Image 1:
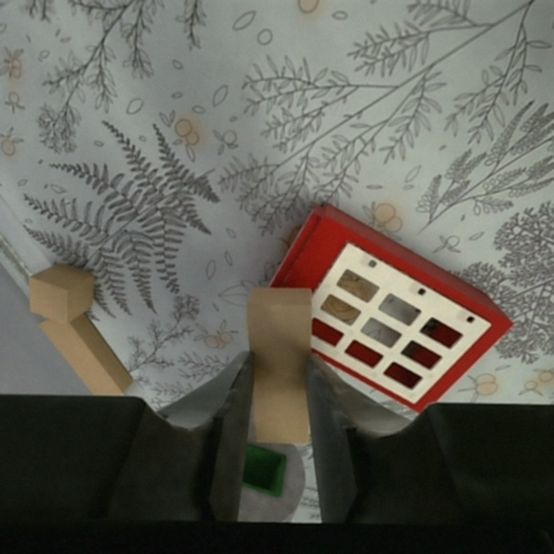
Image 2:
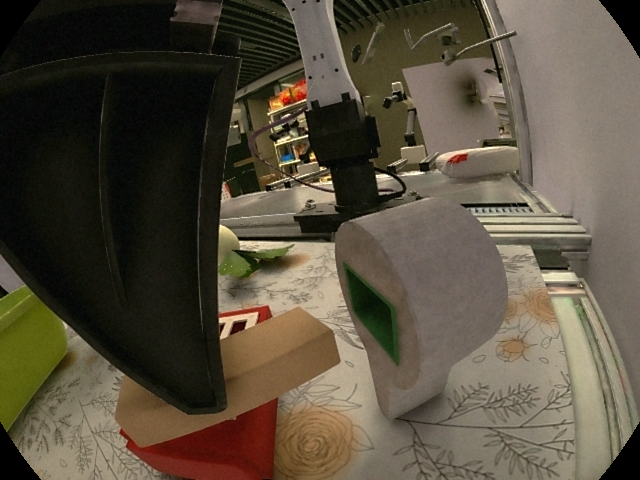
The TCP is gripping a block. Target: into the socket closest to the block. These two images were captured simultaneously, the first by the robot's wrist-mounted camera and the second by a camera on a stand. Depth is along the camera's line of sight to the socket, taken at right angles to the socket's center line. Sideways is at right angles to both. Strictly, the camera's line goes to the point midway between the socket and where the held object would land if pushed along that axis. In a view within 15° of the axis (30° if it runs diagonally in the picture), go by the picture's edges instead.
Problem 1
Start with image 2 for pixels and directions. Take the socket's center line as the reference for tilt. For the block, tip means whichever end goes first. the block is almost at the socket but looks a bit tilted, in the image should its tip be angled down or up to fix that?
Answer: its tip should be angled down.
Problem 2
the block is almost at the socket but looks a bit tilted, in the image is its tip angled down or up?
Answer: its tip is angled up.
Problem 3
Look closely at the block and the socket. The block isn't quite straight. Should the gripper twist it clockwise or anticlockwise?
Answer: clockwise
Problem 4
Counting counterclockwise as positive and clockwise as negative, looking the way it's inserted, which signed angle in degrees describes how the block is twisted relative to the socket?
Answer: 5°
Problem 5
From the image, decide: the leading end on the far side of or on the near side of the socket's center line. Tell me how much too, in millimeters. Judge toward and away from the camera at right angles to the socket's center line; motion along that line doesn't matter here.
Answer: 16 mm to the far side
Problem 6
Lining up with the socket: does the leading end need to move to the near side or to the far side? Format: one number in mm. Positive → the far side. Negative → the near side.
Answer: -16
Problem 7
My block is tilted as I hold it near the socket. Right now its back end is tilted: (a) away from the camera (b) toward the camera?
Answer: b
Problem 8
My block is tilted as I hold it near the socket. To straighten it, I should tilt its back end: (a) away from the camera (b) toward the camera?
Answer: a
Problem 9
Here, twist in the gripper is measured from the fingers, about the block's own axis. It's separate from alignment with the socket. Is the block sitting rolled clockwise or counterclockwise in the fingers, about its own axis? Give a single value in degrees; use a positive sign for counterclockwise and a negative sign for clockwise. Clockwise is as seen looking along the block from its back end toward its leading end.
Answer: -4
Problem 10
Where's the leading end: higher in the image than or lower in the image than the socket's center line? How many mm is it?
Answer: 1 mm lower
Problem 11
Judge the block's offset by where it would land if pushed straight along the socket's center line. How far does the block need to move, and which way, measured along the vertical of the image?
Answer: 1 mm toward the top
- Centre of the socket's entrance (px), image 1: (248, 464)
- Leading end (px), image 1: (282, 431)
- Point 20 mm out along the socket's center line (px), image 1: (257, 435)
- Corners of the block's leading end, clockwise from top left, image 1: (258, 418), (308, 420), (308, 445), (255, 442)
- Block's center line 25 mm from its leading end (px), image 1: (281, 391)
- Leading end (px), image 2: (319, 332)
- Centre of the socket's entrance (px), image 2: (368, 310)
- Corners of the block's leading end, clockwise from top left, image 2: (299, 304), (334, 329), (342, 363), (308, 334)
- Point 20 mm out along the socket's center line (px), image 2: (308, 332)
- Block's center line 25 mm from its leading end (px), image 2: (256, 362)
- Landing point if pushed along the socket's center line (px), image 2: (358, 317)
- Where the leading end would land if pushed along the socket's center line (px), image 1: (275, 453)
